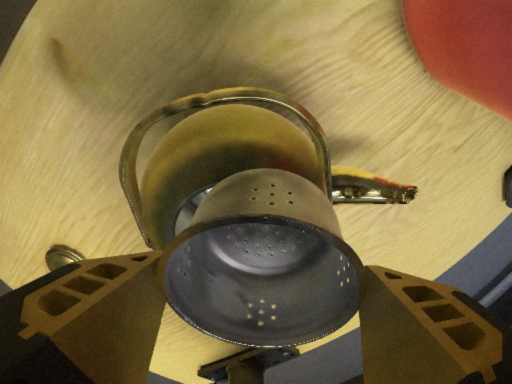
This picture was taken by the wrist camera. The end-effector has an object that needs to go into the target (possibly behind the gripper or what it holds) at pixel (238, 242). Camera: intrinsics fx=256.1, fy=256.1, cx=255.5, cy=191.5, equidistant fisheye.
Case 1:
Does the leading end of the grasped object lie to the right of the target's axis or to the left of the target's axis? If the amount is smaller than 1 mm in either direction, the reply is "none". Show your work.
Leading end at (266, 228), target at (238, 242)
Gap along the axis ≈ 14.1 mm
Pushed straight in, it lands at (263, 211)
Its miss has a component of 28.2 px to the right
Scale that way ≈ 1.87 px/mm
Offset = 28.2 / 1.87 = 15.1 mm
So: right
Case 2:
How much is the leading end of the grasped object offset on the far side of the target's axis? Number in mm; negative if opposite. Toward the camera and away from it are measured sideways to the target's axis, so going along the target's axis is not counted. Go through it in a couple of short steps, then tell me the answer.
Leading end at (266, 228), target at (238, 242)
Gap along the axis ≈ 14.1 mm
Pushed straight in, it lands at (263, 211)
Its miss has a component of 28.2 px nearer to the camera
Scale that way ≈ 1.47 px/mm
Offset = 28.2 / 1.47 = 19.2 mm
So: -19.2
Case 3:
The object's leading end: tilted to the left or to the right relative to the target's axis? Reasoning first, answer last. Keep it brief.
Leading end at (266, 228)
30 mm back along its center line: (263, 275)
If it were straight, that would be at (275, 275)
The difference has a component of 12.4 px to the left
At about 2.63 px/mm, that's 12.4 / 2.63 = 4.7 mm
Its tail end leans asin(4.7 / 30) = 9° that way, so its leading end points to the right
So: right
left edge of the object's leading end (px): (204, 228)
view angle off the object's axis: 38 degrees
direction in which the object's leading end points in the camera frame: [0.08, -0.49, 0.87]
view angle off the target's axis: 41 degrees
